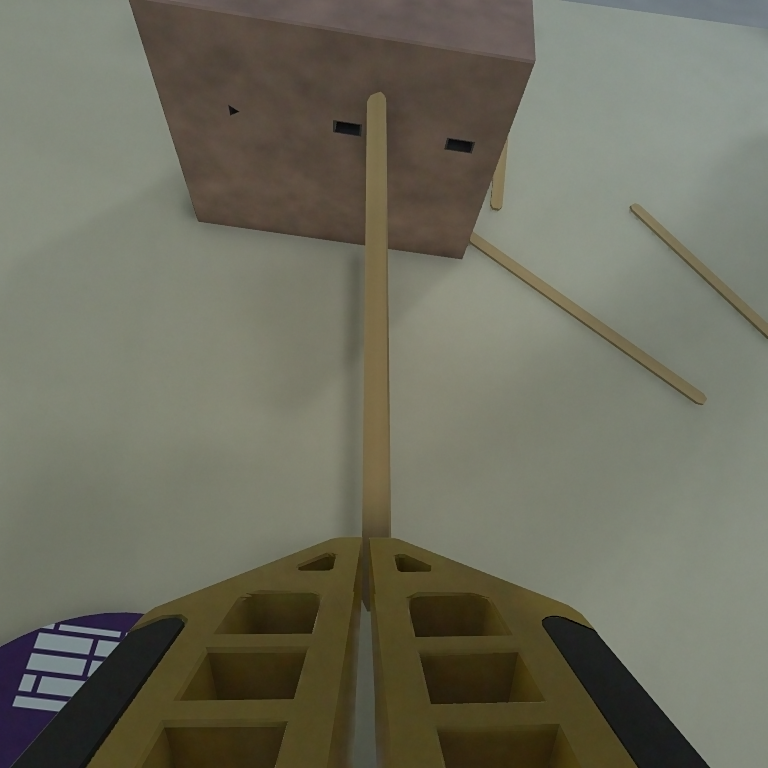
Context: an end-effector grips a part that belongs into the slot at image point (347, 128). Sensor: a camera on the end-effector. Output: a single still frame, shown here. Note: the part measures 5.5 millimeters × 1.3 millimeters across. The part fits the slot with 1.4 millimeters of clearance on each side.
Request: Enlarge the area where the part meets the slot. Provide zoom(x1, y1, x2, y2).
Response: zoom(260, 0, 520, 260)
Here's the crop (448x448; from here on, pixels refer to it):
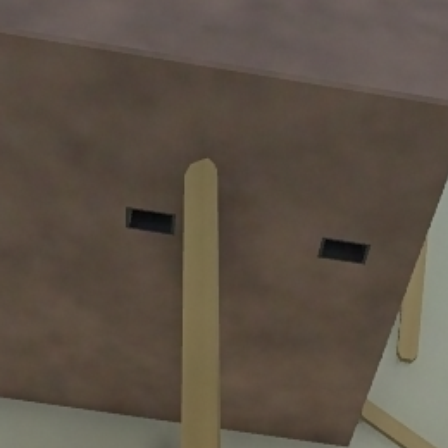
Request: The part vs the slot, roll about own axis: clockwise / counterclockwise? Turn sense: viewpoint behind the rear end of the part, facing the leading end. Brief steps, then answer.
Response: Across its leading end, its midline runs from (187, 168) to (213, 159)
Matched to the slot, that would run from (186, 162) to (214, 165)
So it's rolled about 27° counterclockwise
=> counterclockwise
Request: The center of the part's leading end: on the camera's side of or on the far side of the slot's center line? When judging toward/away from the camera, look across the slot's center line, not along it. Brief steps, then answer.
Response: Leading end at (200, 164), slot at (150, 221)
Gap along the axis ≈ 8.5 mm
Pushed straight in, it lands at (205, 132)
Its miss has a component of 99.3 px towards the camera
Scale that way ≈ 4.92 px/mm
Offset = 99.3 / 4.92 = 20.2 mm
=> camera's side
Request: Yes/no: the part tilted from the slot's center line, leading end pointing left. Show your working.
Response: Leading end at (200, 164)
50 mm back along its center line: (200, 392)
If it were straight, that would be at (166, 387)
The difference has a component of 34.9 px right
At about 6.84 px/mm, that's 34.9 / 6.84 = 5.1 mm
Its rear end leans asin(5.1 / 50) = 6° that way, so its leading end points left
=> yes
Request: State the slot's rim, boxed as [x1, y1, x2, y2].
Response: [129, 208, 172, 233]
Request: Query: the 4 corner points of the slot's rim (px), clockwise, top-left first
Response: (129, 208), (172, 215), (171, 233), (129, 227)
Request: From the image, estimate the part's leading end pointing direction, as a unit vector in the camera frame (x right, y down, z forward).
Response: [-0.01, -0.91, 0.42]
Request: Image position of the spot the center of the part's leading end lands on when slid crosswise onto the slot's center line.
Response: (144, 251)
